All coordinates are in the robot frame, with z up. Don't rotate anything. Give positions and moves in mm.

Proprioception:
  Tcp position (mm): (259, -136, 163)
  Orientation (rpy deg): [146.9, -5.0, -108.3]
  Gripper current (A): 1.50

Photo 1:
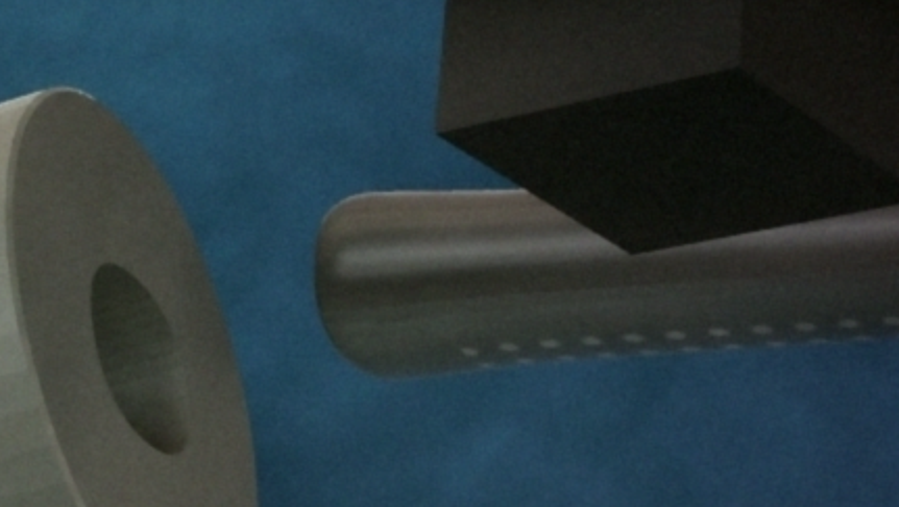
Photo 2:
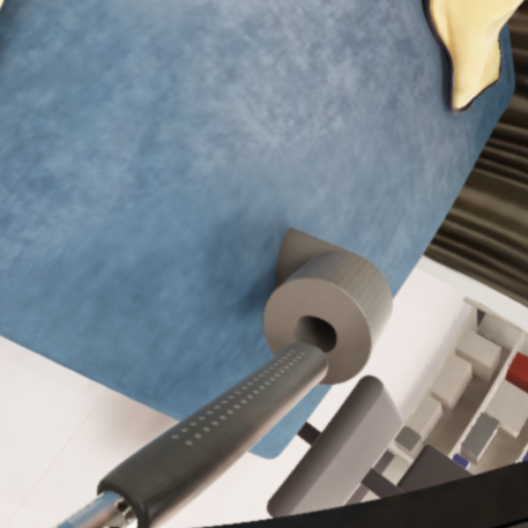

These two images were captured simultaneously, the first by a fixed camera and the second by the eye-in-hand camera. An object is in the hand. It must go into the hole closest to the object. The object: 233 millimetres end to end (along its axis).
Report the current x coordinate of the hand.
259 mm

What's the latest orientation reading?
[146.9, -5.0, -108.3]

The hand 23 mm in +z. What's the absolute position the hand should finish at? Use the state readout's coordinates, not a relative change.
(259, -136, 186)
